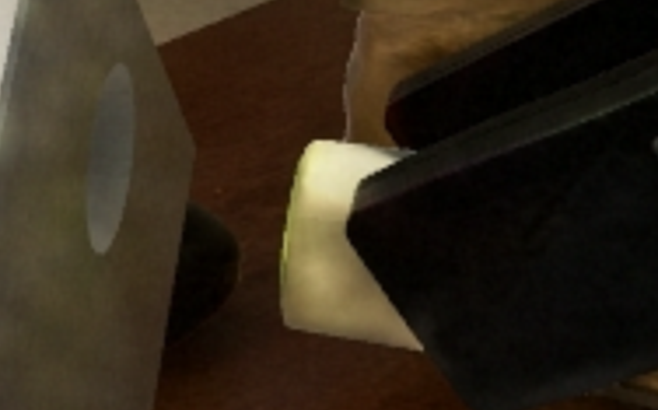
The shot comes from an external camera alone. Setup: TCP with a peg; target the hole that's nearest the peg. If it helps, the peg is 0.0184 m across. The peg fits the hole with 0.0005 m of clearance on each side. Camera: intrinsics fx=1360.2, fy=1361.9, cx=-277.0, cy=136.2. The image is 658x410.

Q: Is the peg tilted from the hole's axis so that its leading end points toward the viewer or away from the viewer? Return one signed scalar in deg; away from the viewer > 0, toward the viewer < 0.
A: -1
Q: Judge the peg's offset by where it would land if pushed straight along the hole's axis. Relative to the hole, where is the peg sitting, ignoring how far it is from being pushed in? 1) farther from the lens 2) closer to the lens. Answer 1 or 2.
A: 1
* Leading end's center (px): [292, 232]
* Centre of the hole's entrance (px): [111, 158]
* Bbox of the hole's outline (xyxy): [86, 63, 134, 253]
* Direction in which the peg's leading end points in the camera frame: [-0.88, -0.12, 0.47]
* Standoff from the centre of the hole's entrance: 17 mm
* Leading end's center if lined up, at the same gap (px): [294, 178]
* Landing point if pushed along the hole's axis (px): [114, 210]
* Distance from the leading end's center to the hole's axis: 7 mm
